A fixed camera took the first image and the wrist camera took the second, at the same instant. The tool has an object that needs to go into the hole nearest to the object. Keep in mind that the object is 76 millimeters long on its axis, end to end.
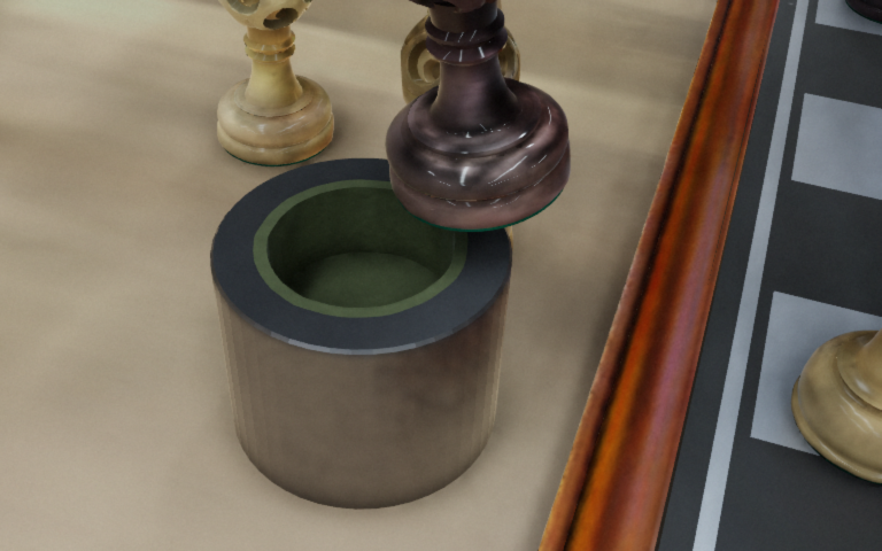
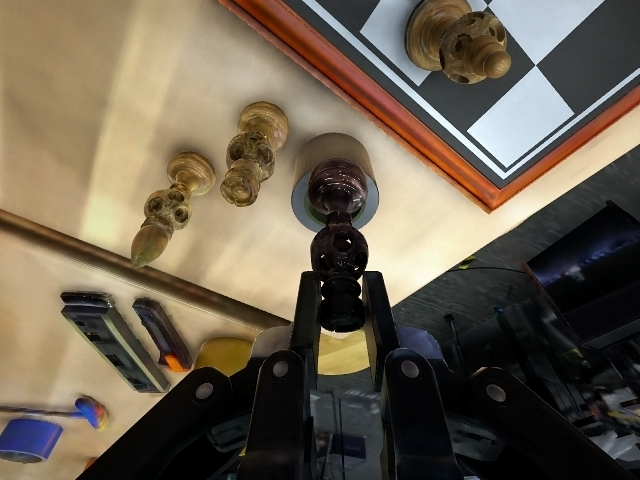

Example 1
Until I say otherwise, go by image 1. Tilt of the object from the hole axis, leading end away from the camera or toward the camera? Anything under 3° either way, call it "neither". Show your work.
If it were straight, the object would be seen about 54° from end-on
It's seen about 52° from end-on
Its rear end leans 54 - 52 = 2° toward the camera, so its leading end points away from the camera
So: neither
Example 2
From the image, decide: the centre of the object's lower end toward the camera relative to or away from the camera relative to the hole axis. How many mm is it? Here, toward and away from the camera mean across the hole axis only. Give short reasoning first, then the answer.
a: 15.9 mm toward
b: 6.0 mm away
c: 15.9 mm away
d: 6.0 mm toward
Image 1: leading end at (482, 174), hole at (362, 243)
Image 2: leading end at (337, 182), hole at (335, 203)
Let g be the gap along the axis, d the offset away from image 1's camera, and s the offset to the right in image 1
s ≈ 20.1 mm
In image 1 it looks 11.4 mm out along the axis: 0.77 g + 0.64 d - 0.05 s = 11.4
In image 2 it looks 1.9 mm across the axis (right is positive): -0.93 d + 0.37 s = 1.9
Solving: g = 11.2 mm, d = 6.0 mm
So: b
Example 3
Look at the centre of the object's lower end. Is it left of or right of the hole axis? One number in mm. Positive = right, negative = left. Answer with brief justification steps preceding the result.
Leading end at (482, 174), hole at (362, 243)
Gap along the axis ≈ 11.1 mm
Pushed straight in, it lands at (478, 225)
Its miss has a component of 114.8 px right
Scale that way ≈ 5.72 px/mm
Offset = 114.8 / 5.72 = 20.1 mm
So: 20.1
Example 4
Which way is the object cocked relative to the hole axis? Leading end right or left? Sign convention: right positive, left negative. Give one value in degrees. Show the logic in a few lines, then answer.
Leading end at (482, 174)
30 mm back along its center line: (465, 17)
If it were straight, that would be at (494, 14)
The difference has a component of 29.1 px left
At about 6.63 px/mm, that's 29.1 / 6.63 = 4.4 mm
Its rear end leans asin(4.4 / 30) = 8° that way, so its leading end points right
So: 8
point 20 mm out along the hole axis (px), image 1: (360, 147)
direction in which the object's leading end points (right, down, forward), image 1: [0.11, 0.72, 0.68]
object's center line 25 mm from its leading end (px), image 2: (338, 217)
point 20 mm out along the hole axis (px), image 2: (336, 225)
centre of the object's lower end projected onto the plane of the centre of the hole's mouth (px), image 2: (336, 171)
